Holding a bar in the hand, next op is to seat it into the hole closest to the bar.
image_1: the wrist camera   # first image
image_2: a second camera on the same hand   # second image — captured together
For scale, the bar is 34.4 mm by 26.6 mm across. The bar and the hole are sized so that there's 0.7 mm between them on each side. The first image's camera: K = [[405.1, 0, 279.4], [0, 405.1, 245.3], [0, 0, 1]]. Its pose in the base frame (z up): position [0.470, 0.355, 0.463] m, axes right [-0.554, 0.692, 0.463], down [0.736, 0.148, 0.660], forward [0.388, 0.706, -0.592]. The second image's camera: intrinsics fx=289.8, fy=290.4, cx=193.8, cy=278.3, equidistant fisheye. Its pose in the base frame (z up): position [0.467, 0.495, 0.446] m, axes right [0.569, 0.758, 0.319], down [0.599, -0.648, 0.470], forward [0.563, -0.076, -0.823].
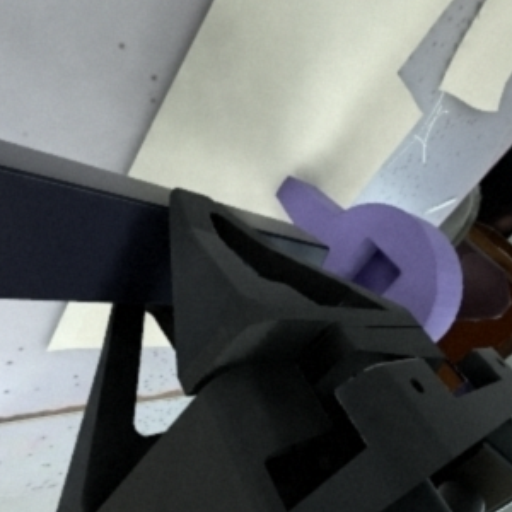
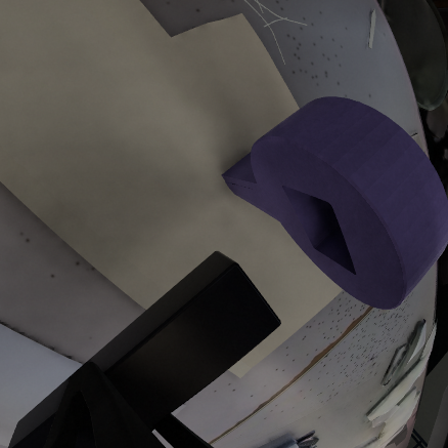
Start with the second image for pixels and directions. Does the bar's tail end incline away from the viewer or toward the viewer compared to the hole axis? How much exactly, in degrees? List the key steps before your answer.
Leading end at [249, 284]
50 mm back along its center line: [159, 360]
If it were straight, that would be at [160, 358]
The difference has a component of 2.1 px toward the viewer
At about 0.77 px/mm, that's 2.1 / 0.77 = 2.7 mm
Its tail end leans asin(2.7 / 50) = 3° that way, so its leading end points away from the viewer
=> Toward, 3 degrees
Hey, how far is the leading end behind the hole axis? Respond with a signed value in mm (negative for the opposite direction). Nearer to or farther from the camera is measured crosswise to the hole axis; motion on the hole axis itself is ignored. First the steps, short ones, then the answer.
The second image: leading end at [249, 284], hole at [320, 229]
The first image: leading end at [297, 266], hole at [362, 278]
Let g be the gap along the axis, d the offset away from the second image's camera, and s the offset downward in the second image
s ≈ -2.4 mm
In the second image it looks 37.0 mm out along the axis: 0.93 g + 0.36 d = 37.0
In the first image it looks 31.7 mm out along the axis: 0.54 g + 0.83 d - 0.08 s = 31.7
Solving: g = 33.5 mm, d = 16.1 mm
=> +16.1
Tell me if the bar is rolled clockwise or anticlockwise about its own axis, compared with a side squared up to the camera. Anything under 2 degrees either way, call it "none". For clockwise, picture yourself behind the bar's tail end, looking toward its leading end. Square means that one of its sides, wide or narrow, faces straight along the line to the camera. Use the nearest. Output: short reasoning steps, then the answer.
Across its leading end, its midline runs from [225, 254] to [270, 312]
Square to the camera, that would run from [222, 254] to [275, 316]
So it's rolled about 28° clockwise
=> Clockwise
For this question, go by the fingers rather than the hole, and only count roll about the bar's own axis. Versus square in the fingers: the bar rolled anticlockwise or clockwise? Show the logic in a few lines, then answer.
Across its leading end, its midline runs from [225, 254] to [270, 312]
Square in the fingers, that would run from [230, 257] to [265, 307]
So it's rolled about 15° anticlockwise
=> Anticlockwise
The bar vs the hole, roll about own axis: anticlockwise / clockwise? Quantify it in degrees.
Anticlockwise, 13 degrees
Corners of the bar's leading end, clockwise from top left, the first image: [294, 223], [332, 248], [299, 311], [265, 282]
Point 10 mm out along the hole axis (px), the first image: [351, 277]
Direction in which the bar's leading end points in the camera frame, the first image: [0.65, 0.14, 0.74]
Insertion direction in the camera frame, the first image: [0.69, 0.15, 0.71]
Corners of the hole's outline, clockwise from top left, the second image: [280, 184], [330, 203], [356, 276], [313, 248]
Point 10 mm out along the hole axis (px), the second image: [302, 246]
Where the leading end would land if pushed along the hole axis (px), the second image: [307, 234]
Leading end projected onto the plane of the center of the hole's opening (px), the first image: [337, 273]
